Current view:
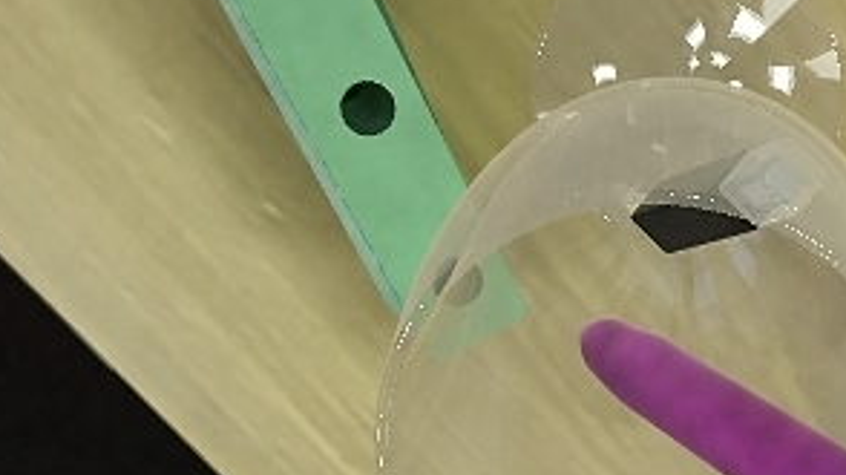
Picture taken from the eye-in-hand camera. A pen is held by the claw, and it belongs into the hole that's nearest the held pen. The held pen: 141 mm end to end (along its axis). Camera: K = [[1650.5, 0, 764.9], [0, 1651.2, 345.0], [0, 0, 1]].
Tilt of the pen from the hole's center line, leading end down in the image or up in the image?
Down
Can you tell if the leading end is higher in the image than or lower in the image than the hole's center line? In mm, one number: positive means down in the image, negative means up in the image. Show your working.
Leading end at (587, 333), hole at (368, 108)
Gap along the axis ≈ 144.5 mm
Pushed straight in, it lands at (344, 91)
Its miss has a component of 20.0 px up in the image
Scale that way ≈ 4.79 px/mm
Offset = 20.0 / 4.79 = 4.2 mm
Final answer: -4.2
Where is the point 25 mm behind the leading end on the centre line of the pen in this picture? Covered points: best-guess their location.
(668, 386)
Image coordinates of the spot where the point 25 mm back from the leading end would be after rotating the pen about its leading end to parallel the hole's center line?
(659, 405)
